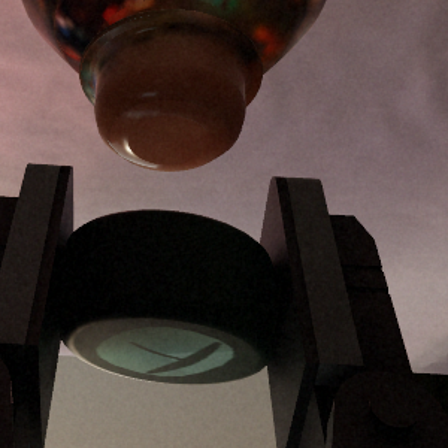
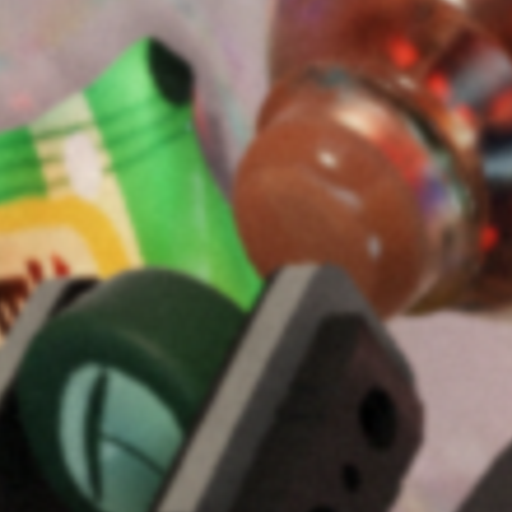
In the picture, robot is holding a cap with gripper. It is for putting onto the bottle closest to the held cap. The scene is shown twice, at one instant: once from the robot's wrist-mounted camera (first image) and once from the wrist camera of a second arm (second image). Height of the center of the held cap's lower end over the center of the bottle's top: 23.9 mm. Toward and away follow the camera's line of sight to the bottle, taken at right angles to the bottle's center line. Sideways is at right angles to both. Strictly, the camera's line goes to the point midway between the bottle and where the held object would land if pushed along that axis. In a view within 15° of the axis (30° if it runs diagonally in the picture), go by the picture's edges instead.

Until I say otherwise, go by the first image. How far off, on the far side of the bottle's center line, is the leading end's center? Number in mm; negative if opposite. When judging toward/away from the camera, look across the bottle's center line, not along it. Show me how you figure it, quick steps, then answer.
The first image: leading end at x=167, y=252, bottle at x=169, y=141
The second image: leading end at x=203, y=387, bottle at x=300, y=249
Let g be the gap along the axis, d the offset away from the first image's camera, and s the offset to the right in the first image
s ≈ -0.3 mm
In the first image it looks 16.6 mm out along the axis: 0.8 g + 0.6 d = 16.6
In the second image it looks 3.9 mm across the axis (down is positive): -0.92 d - 0.4 s = 3.9
Solving: g = 23.8 mm, d = -4.1 mm
Answer: -4.1

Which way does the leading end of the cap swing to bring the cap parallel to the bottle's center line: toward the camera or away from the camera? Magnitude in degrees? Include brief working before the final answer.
If it were straight, the cap would be seen about 60° from end-on
It's seen about 64° from end-on
Its back end leans 64 - 60 = 4° away from the camera, so its leading end points toward the camera
Answer: Away, 4°

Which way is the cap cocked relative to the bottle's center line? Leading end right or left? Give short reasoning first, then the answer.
Leading end at x=167, y=252
10 mm back along its center line: x=164, y=315
If it were straight, that would be at x=167, y=313
The difference has a component of 2.6 px left
At about 7.03 px/mm, that's 2.6 / 7.03 = 0.4 mm
Its back end leans asin(0.4 / 10) = 2° that way, so its leading end points right
Answer: Right
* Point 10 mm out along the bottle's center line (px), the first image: x=169, y=190
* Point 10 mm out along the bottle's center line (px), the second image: x=253, y=291
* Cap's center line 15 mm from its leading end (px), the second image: x=127, y=449
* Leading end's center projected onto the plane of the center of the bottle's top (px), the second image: x=316, y=281
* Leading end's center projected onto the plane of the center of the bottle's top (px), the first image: x=167, y=126

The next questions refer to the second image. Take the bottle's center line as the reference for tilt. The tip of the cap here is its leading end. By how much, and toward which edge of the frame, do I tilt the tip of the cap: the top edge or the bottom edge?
3° toward the top edge

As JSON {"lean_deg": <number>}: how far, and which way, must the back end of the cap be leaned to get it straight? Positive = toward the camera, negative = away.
{"lean_deg": -4}

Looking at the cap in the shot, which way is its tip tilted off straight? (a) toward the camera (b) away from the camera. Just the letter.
b
